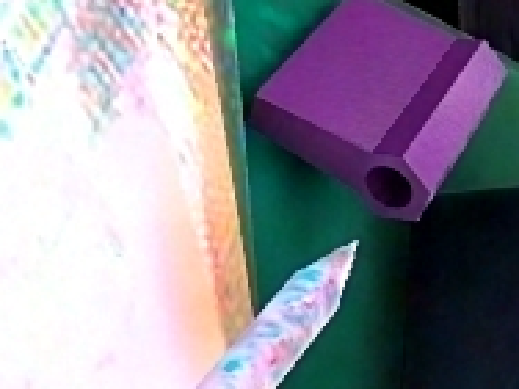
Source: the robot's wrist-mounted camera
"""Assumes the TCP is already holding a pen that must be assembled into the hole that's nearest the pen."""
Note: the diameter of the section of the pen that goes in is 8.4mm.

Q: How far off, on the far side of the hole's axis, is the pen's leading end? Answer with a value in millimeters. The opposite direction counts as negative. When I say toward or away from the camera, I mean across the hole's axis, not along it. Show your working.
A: Leading end at (355, 241), hole at (388, 187)
Gap along the axis ≈ 21.8 mm
Pushed straight in, it lands at (407, 167)
Its miss has a component of 26.9 px nearer to the camera
Scale that way ≈ 3.92 px/mm
Offset = 26.9 / 3.92 = 6.9 mm
Answer: -6.9
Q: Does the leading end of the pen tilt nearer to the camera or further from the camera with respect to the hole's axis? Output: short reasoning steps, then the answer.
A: If it were straight, the pen would be seen about 49° from end-on
It's seen about 39° from end-on
Its rear end leans 49 - 39 = 10° nearer to the camera, so its leading end points further from the camera
Answer: further
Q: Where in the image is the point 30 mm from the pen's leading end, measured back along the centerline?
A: (273, 344)
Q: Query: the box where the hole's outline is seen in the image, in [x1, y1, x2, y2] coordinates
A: [365, 166, 412, 208]
